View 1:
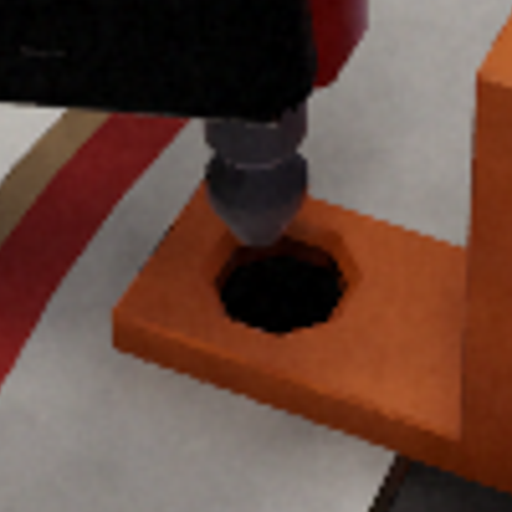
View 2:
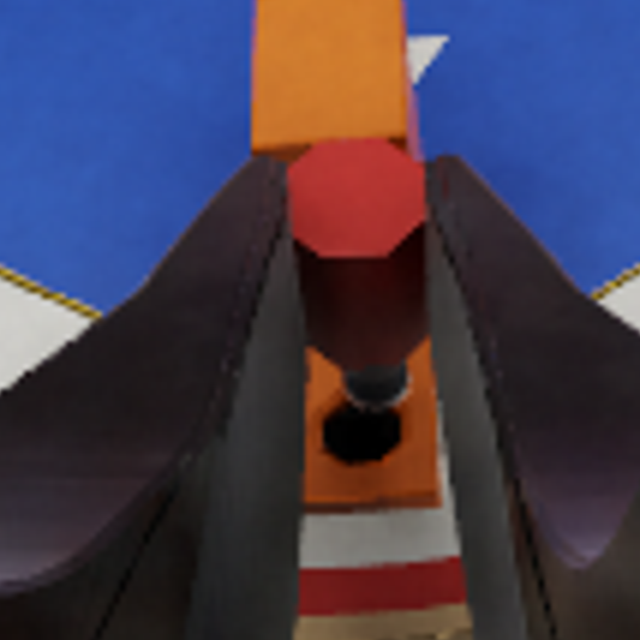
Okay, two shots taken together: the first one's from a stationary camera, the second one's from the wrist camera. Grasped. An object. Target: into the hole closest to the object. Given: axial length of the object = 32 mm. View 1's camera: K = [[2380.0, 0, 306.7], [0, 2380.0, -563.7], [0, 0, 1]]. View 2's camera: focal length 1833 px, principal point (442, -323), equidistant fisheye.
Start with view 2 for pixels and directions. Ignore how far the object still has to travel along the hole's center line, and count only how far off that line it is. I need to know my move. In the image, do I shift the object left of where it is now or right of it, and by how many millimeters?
Left of it, 2 mm

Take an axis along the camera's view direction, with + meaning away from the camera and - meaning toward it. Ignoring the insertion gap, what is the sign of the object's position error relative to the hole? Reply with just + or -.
-

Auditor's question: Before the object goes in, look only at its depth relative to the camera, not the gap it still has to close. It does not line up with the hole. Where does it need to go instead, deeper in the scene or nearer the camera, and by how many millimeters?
Deeper in the scene, 1 mm

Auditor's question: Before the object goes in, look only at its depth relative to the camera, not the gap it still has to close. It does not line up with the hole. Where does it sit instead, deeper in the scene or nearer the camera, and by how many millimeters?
Nearer the camera, 1 mm
